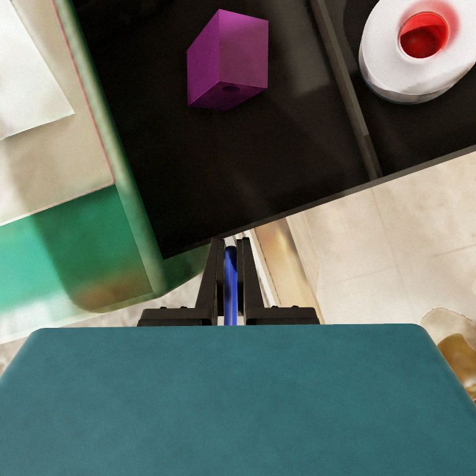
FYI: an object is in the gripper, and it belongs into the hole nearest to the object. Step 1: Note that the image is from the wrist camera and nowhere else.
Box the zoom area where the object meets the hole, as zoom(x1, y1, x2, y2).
zoom(110, 50, 390, 330)
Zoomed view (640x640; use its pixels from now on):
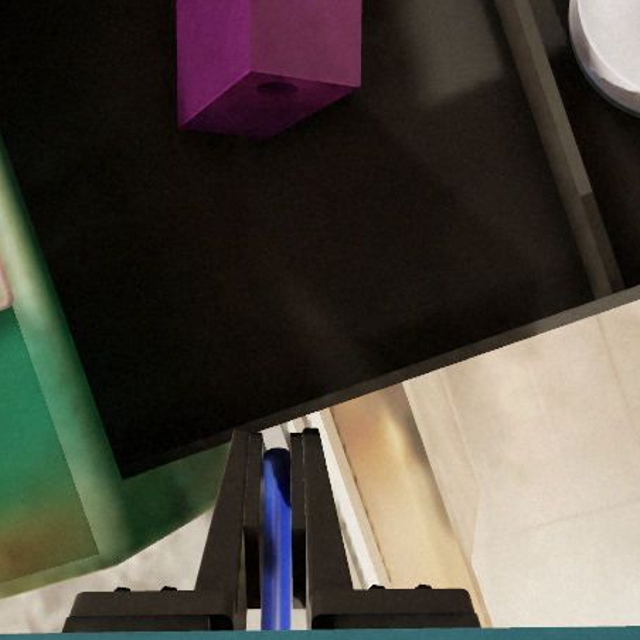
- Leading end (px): (278, 448)
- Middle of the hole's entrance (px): (277, 89)
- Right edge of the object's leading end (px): (292, 449)
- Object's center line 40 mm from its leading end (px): (276, 596)
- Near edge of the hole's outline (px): (277, 82)
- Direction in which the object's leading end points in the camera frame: [0.02, -0.99, -0.16]
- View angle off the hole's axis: 74°
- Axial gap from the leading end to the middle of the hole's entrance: 88 mm
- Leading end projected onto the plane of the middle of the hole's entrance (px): (278, 92)
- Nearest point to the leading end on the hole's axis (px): (276, 450)

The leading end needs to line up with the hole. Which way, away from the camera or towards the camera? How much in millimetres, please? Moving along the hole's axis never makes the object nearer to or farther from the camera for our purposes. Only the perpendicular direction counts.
Towards, 3 mm

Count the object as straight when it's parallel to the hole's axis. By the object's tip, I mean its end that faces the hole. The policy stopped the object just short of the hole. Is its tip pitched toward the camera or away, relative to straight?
Its tip is pitched toward the camera.

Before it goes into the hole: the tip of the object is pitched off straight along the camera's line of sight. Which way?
Toward the lens
